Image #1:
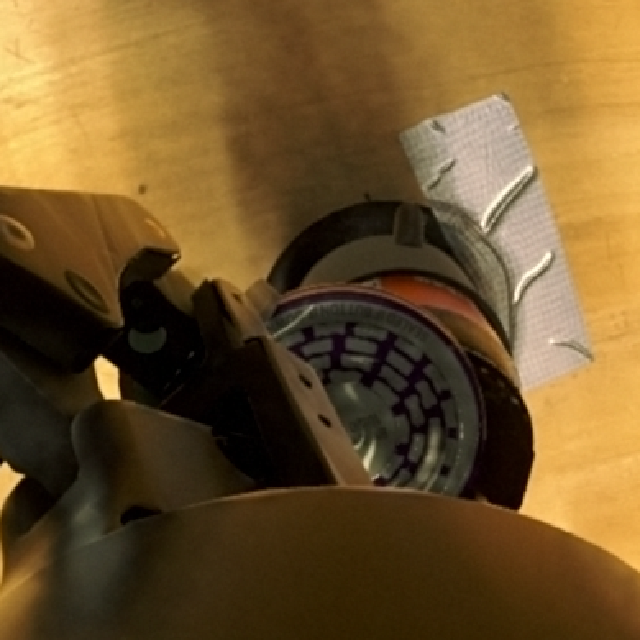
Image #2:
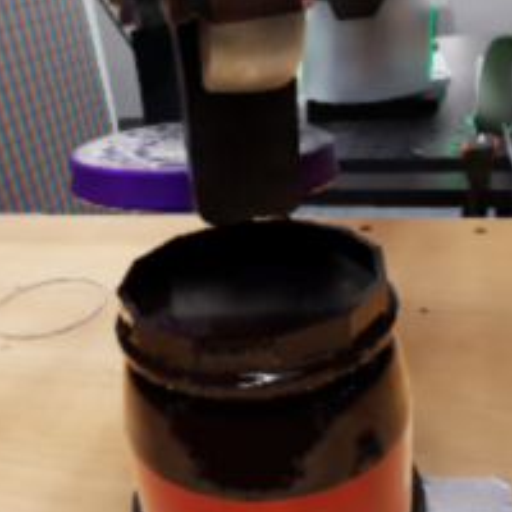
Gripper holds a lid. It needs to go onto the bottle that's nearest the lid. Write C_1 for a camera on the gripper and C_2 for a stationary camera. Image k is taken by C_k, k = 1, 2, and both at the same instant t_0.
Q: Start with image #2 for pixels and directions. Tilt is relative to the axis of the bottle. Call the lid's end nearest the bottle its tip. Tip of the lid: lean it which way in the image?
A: Right
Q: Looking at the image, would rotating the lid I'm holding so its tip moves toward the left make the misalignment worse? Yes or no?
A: Yes
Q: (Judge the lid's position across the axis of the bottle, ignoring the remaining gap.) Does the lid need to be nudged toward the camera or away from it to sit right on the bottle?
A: Toward it
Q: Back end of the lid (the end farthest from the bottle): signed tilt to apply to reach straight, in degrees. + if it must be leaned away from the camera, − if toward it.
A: -5°
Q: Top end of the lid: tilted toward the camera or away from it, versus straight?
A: Away
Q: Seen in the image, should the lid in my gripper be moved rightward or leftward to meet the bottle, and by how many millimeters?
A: Rightward, 7.9 mm
